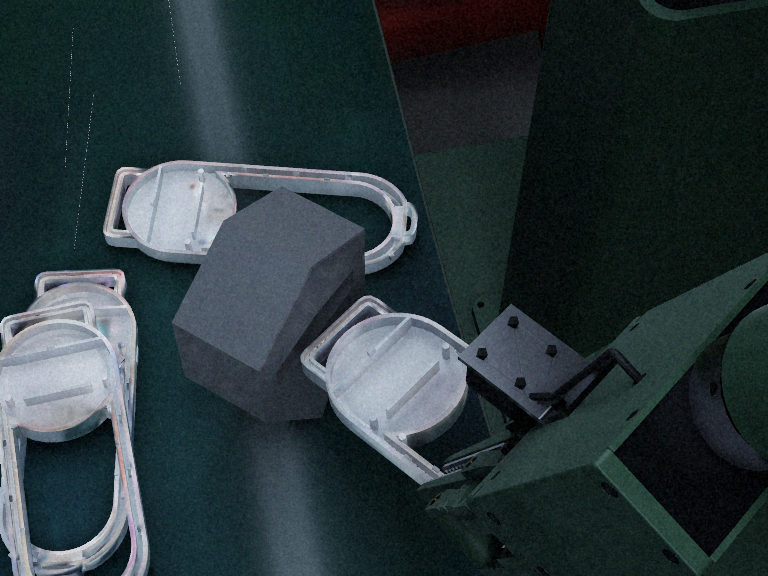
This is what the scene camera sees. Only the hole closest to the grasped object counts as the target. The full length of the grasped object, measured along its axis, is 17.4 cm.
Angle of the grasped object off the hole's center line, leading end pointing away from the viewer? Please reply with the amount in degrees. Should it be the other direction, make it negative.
10
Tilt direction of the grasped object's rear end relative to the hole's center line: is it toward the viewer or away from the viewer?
Toward
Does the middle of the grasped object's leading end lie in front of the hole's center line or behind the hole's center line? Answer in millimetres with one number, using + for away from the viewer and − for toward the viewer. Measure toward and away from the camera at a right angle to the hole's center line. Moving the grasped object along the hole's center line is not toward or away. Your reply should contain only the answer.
5.6
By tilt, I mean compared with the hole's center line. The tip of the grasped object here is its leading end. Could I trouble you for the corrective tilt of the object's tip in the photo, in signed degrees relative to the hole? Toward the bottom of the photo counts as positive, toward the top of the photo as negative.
+7°
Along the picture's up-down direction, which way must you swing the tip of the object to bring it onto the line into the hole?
Downward
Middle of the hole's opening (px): (316, 326)
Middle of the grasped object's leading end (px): (332, 330)
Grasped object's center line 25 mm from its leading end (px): (372, 360)
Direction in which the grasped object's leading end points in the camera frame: [-0.74, -0.52, 0.43]
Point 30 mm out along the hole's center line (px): (371, 356)
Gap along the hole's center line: 6.4 mm
